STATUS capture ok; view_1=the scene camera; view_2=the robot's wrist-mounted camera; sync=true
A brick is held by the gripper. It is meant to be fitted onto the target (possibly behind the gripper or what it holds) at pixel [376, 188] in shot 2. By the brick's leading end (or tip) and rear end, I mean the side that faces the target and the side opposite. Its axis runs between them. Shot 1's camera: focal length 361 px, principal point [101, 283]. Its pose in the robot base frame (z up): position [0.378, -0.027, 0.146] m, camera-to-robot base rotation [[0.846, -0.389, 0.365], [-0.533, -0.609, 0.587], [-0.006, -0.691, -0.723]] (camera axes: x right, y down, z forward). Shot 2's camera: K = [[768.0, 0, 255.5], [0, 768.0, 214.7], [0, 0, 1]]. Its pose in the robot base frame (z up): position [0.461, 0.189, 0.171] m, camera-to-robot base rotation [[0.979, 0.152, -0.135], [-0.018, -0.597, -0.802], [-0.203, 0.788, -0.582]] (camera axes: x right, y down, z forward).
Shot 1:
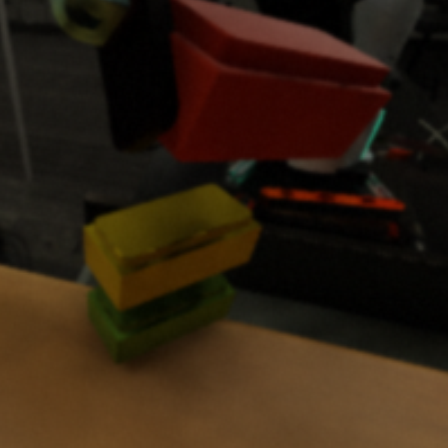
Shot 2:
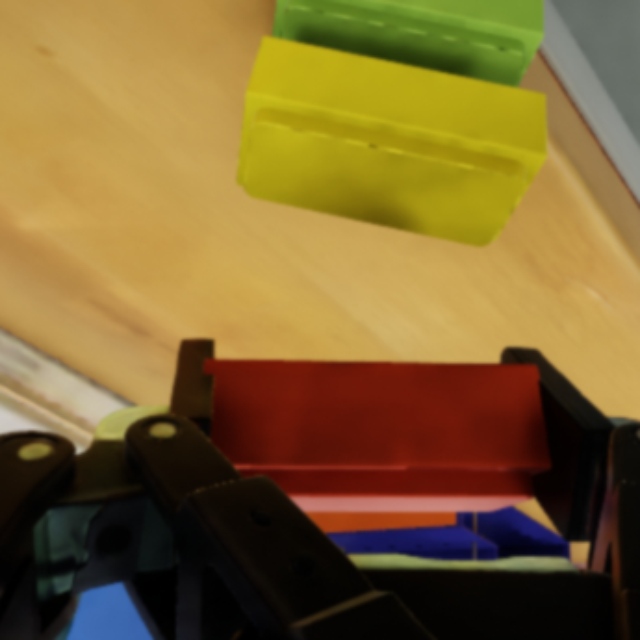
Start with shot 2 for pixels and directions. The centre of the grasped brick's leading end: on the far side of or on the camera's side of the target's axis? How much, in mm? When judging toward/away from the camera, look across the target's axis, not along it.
15.6 mm to the far side
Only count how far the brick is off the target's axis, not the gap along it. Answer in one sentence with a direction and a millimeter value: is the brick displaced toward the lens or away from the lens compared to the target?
It is displaced 15.6 mm away from the lens.
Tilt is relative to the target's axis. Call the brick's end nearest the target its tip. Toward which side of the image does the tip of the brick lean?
Left
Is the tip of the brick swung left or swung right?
It's swung left.
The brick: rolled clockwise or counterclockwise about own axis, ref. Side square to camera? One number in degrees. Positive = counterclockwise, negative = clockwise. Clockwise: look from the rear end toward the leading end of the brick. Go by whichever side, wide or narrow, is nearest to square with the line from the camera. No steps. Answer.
-12
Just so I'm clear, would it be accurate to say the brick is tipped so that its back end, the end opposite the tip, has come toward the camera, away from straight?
No
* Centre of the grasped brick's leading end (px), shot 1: [235, 128]
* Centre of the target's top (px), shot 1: [174, 216]
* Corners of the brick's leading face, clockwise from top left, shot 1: [115, 93], [271, 106], [340, 159], [177, 163]
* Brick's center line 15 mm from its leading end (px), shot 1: [266, 72]
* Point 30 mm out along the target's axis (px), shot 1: [187, 140]
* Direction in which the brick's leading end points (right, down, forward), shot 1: [-0.26, 0.64, 0.73]
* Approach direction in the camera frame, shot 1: [0.01, 0.69, 0.72]
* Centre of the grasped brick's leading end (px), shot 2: [357, 382]
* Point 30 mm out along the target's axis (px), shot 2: [359, 305]
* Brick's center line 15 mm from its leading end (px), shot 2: [362, 457]
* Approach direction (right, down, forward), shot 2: [0.20, -0.79, 0.58]
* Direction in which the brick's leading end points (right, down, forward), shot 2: [0.00, -0.89, 0.45]
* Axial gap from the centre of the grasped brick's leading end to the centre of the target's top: 38.9 mm
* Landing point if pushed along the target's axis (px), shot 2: [378, 231]
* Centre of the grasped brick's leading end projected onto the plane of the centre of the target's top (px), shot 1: [207, 235]
